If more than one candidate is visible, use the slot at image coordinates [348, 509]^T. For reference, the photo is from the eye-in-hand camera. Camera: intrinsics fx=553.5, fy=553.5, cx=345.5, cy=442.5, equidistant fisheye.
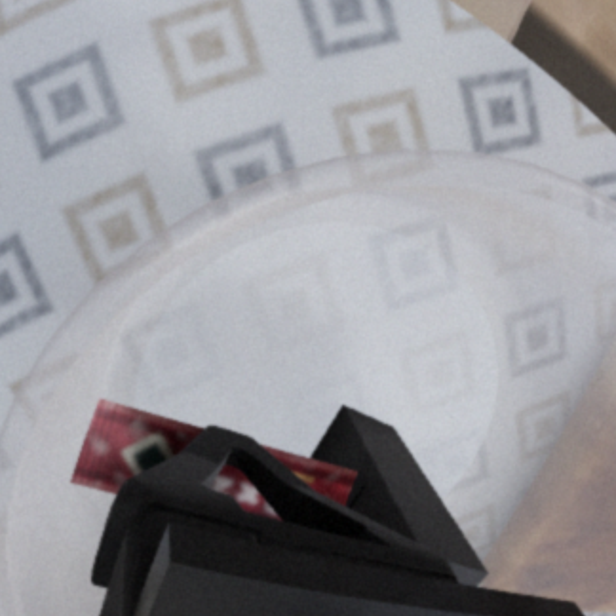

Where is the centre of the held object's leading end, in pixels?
[344, 507]

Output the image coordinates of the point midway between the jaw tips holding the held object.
[216, 473]

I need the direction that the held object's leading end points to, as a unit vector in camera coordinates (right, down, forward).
[0.84, 0.25, 0.49]

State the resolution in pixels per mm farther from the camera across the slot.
1.4

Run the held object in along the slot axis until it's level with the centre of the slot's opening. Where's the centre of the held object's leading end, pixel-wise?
[363, 513]

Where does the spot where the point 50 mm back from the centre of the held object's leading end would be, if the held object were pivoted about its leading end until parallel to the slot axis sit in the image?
[208, 459]

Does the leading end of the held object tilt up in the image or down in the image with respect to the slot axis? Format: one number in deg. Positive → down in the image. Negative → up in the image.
-5

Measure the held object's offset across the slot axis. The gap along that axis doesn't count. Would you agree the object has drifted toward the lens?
Yes

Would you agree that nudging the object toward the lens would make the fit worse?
Yes

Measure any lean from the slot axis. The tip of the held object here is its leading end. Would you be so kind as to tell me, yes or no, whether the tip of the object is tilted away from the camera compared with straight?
Yes

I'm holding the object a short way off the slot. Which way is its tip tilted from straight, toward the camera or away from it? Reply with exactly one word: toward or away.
away
